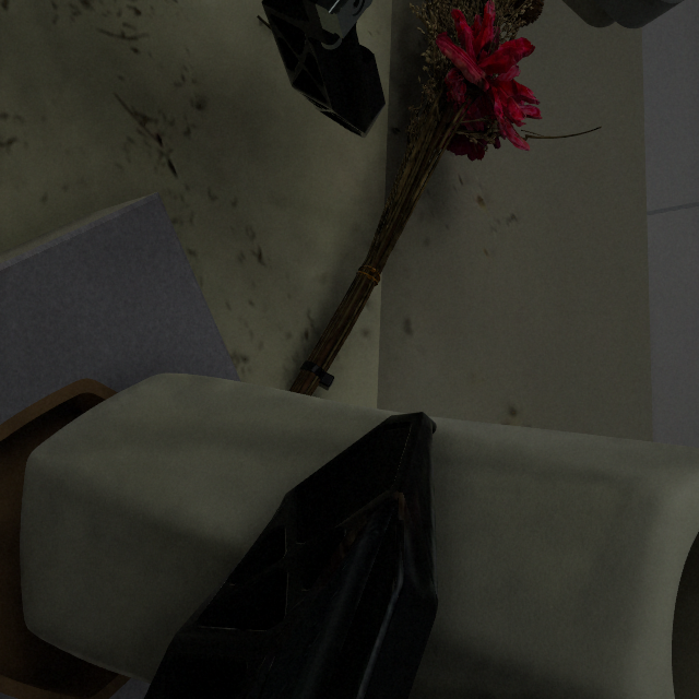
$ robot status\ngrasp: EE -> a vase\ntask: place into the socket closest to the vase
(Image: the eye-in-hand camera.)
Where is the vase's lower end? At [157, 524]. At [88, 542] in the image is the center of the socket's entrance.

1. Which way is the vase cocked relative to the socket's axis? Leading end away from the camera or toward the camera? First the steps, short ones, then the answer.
If it were straight, the vase would be seen about 39° from end-on
It's seen about 29° from end-on
Its rear end leans 39 - 29 = 10° toward the camera, so its leading end points away from the camera
So: away
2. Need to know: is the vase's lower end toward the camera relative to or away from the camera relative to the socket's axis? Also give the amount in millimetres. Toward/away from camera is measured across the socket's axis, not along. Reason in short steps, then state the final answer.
Leading end at [157, 524], socket at [88, 542]
Gap along the axis ≈ 19.3 mm
Pushed straight in, it lands at [110, 520]
Its miss has a component of 18.6 px away from the camera
Scale that way ≈ 3.26 px/mm
Offset = 18.6 / 3.26 = 5.7 mm
So: away, 5.7 mm
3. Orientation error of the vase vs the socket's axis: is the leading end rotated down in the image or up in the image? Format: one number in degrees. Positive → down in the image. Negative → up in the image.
-3
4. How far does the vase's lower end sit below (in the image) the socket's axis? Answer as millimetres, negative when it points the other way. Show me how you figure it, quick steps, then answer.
Leading end at [157, 524], socket at [88, 542]
Gap along the axis ≈ 19.3 mm
Pushed straight in, it lands at [110, 520]
Its miss has a component of 23.6 px up in the image
Scale that way ≈ 3.97 px/mm
Offset = 23.6 / 3.97 = 5.9 mm
So: -5.9
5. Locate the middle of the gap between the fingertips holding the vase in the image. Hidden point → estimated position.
[520, 523]
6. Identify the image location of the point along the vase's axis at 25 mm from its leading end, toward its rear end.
[210, 534]
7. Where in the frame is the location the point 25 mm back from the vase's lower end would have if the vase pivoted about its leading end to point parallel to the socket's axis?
[226, 529]
